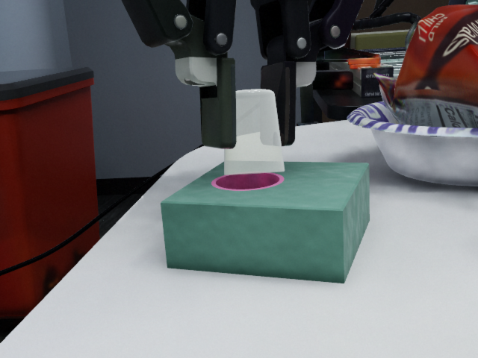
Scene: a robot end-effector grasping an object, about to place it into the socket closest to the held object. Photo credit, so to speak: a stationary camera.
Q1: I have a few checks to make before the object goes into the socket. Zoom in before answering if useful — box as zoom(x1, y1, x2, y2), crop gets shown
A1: zoom(210, 80, 360, 230)
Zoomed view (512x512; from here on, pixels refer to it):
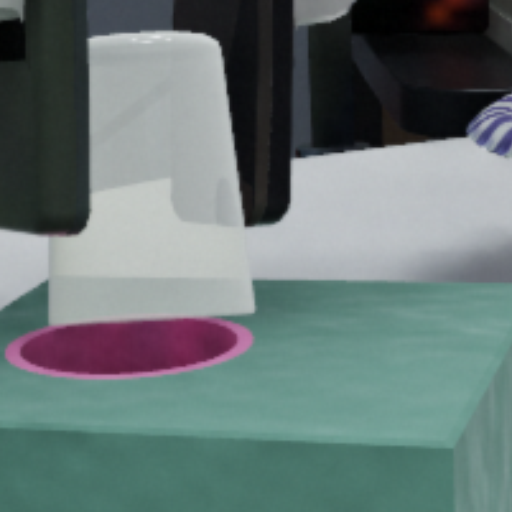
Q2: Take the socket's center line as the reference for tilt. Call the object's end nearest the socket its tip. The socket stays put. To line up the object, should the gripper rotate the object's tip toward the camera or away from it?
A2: Rotate the tip 13° away from the camera.
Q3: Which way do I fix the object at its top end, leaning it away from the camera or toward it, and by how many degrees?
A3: Toward the camera, 13°
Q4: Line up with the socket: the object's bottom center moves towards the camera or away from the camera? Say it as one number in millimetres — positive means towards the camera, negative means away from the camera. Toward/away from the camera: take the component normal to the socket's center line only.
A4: -2.8
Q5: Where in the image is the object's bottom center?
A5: (151, 319)
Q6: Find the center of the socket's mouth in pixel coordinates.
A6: (128, 344)
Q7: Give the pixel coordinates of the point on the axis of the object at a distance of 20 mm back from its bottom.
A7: (142, 165)
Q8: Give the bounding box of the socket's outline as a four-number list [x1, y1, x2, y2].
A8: [20, 317, 237, 374]
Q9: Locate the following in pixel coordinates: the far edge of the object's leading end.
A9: (151, 318)
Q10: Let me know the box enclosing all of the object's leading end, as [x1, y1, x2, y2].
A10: [49, 313, 255, 326]
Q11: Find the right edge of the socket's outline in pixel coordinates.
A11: (237, 337)
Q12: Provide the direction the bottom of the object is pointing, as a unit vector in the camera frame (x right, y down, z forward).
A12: [0.06, 1.00, 0.02]
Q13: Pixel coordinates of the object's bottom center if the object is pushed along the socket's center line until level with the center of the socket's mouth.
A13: (153, 348)
